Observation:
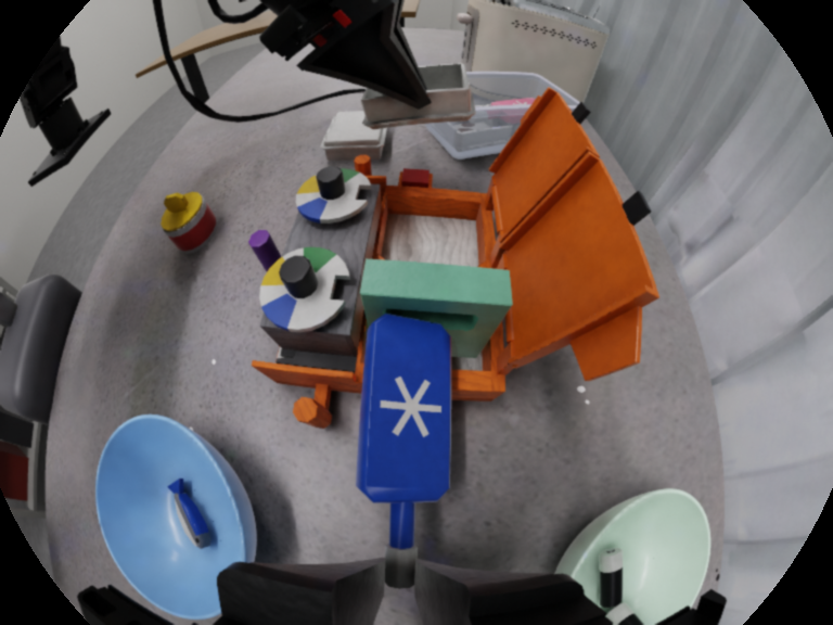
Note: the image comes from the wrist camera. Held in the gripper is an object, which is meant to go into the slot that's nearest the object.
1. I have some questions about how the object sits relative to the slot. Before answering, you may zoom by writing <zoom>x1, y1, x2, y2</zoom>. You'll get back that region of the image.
<zoom>120, 225, 520, 625</zoom>
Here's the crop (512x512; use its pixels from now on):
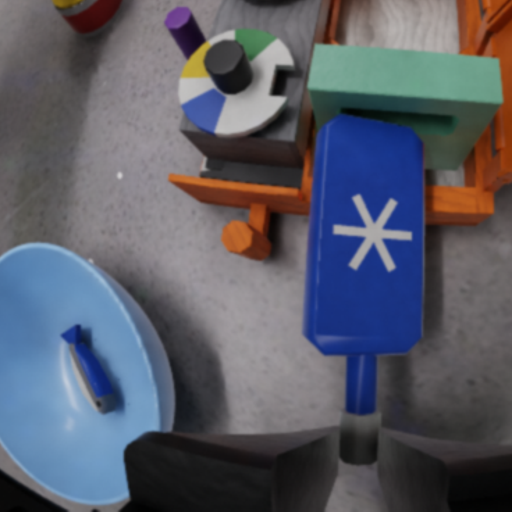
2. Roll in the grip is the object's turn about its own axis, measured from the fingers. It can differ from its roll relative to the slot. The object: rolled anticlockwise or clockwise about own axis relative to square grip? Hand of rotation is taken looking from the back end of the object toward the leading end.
Clockwise
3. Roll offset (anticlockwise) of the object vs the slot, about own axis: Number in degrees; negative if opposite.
-20
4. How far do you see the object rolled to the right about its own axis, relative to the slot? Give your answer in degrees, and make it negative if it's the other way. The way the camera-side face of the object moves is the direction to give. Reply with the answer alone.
20
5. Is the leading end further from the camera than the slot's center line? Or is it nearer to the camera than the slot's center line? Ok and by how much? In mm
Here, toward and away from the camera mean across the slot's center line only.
0 mm
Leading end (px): [372, 124]
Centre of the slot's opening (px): [397, 122]
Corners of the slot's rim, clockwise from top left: [336, 107], [461, 116], [451, 136], [338, 127]
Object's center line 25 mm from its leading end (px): [369, 188]
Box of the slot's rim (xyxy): [336, 107, 461, 136]
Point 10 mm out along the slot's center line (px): [395, 146]
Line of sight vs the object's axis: 67°
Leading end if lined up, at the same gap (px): [397, 125]
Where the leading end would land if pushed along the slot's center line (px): [372, 121]
